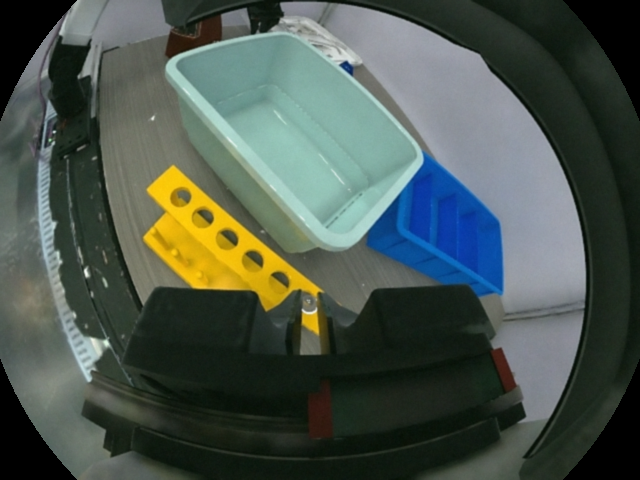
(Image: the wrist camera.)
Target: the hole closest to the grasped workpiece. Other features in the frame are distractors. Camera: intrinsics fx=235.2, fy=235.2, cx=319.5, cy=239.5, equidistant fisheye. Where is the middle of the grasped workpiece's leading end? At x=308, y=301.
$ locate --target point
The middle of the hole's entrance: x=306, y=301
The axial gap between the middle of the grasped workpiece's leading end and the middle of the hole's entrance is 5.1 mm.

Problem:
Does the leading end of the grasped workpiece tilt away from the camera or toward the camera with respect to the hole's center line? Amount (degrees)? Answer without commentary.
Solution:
Away, 21°
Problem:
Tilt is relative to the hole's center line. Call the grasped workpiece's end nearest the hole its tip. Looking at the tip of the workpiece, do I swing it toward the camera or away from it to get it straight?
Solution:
Toward
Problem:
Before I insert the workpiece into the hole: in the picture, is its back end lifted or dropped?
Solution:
Dropped
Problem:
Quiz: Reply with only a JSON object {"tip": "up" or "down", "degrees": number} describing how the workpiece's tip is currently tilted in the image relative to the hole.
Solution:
{"tip": "up", "degrees": 2}
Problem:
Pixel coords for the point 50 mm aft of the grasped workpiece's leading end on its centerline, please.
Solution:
x=308, y=302
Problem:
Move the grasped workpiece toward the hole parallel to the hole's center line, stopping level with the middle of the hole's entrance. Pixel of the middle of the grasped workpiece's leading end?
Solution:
x=306, y=301
